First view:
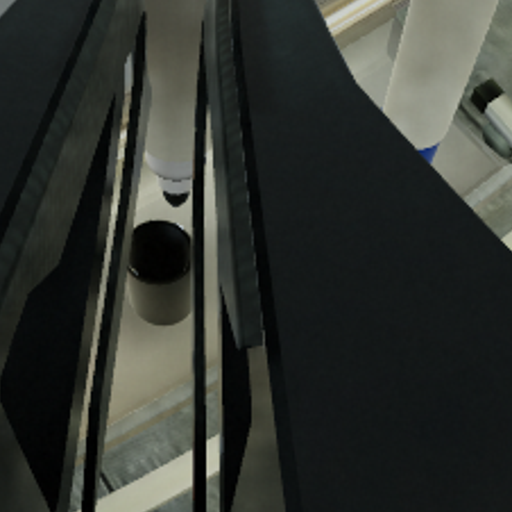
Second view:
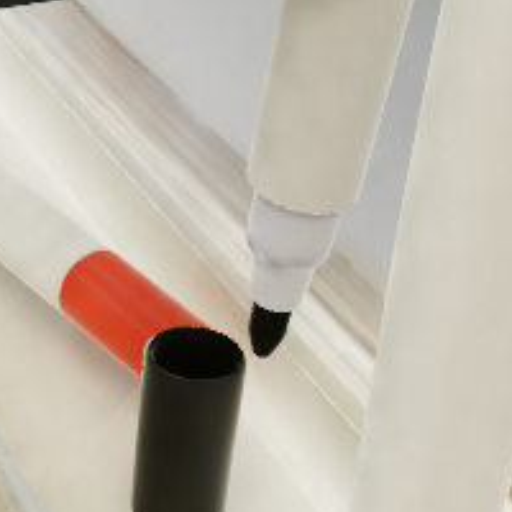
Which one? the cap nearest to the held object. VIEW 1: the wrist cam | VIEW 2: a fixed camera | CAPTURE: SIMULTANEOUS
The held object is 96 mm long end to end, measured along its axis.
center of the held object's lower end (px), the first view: [176, 203]
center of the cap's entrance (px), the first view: [158, 251]
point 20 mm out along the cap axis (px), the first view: [154, 197]
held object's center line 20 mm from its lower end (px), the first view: [176, 129]
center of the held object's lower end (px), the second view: [260, 355]
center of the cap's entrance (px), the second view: [195, 353]
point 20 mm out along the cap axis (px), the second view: [210, 185]
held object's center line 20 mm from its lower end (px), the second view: [301, 186]
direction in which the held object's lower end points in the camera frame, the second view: [-0.10, 0.84, 0.54]
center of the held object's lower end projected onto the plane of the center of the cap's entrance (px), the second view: [258, 376]
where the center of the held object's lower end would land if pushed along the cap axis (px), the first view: [176, 210]

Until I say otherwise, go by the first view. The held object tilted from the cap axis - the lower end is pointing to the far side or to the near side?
near side

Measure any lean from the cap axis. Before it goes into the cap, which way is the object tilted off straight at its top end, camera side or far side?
Far side

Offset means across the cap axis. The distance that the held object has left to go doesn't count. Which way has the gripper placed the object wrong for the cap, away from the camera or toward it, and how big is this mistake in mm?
Away from the camera, 7 mm.

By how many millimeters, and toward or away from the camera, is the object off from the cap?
7 mm away from the camera.

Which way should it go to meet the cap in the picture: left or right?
Left

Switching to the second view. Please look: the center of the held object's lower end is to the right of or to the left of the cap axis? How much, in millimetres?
7 mm right

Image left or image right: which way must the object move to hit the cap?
Image left

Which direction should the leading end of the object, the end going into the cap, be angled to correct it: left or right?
right

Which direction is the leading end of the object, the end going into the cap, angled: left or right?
left
